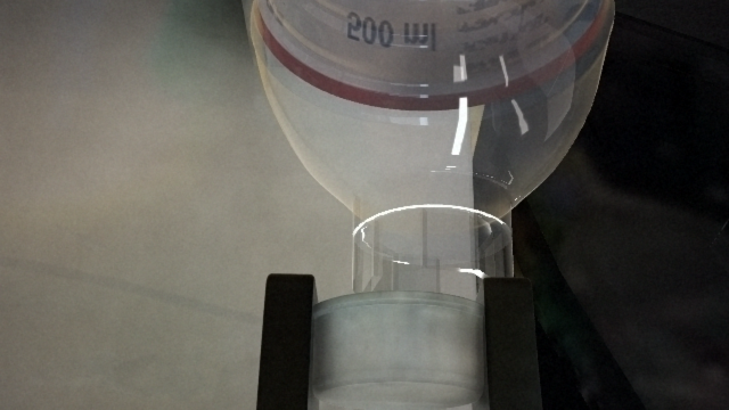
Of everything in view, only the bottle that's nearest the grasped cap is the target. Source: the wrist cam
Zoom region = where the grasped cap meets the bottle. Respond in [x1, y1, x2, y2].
[230, 10, 630, 410]
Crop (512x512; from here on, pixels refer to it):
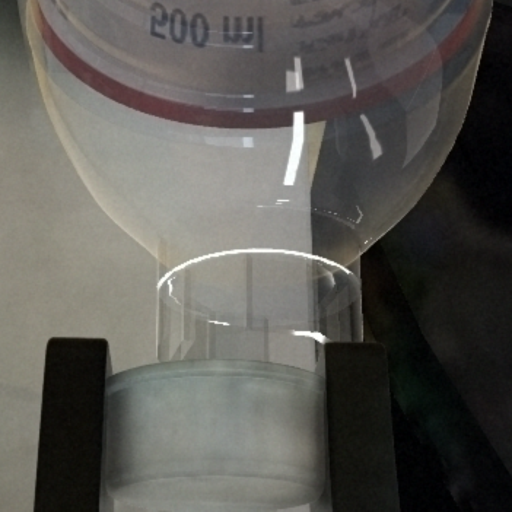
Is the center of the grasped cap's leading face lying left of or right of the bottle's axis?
left
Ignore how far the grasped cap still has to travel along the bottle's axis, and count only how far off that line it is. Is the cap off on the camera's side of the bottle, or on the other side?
the other side
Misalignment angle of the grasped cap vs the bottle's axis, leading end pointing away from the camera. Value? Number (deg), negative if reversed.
-1
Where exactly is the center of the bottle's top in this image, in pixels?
(259, 357)
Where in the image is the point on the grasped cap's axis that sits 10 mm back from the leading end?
(215, 475)
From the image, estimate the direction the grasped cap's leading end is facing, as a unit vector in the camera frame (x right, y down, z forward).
[0.01, -0.92, 0.40]
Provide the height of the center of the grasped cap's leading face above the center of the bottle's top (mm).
4.1
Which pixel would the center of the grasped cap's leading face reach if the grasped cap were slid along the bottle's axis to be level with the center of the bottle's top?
(215, 362)
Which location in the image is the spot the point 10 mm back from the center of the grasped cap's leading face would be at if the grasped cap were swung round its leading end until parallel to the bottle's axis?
(214, 475)
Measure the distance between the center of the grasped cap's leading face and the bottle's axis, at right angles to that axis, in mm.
5.7
